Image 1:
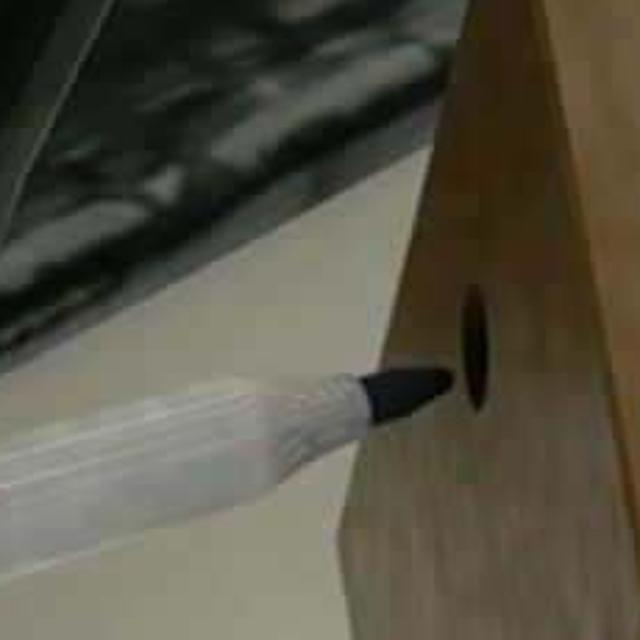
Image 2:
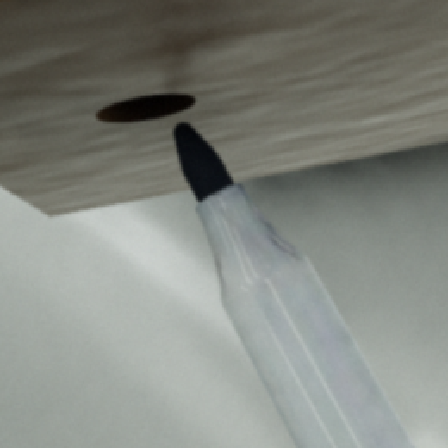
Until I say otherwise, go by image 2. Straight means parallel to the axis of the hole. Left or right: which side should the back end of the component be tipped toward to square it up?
Left
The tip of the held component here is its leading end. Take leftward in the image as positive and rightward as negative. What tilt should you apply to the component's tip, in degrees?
-17°
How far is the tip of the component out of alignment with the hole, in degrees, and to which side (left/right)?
17 degrees, left
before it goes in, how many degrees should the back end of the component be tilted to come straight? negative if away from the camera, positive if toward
-3°
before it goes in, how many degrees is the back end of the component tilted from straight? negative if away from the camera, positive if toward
+3°
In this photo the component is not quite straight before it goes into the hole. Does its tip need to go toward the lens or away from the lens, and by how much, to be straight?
Toward the lens, 3°
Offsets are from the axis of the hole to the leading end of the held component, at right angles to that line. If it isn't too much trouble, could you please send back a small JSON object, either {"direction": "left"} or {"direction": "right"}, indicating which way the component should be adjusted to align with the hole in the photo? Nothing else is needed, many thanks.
{"direction": "left"}
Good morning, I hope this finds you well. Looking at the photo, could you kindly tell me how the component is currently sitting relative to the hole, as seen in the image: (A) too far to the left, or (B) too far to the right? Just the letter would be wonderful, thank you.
B
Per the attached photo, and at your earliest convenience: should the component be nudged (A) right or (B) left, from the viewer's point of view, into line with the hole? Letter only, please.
B
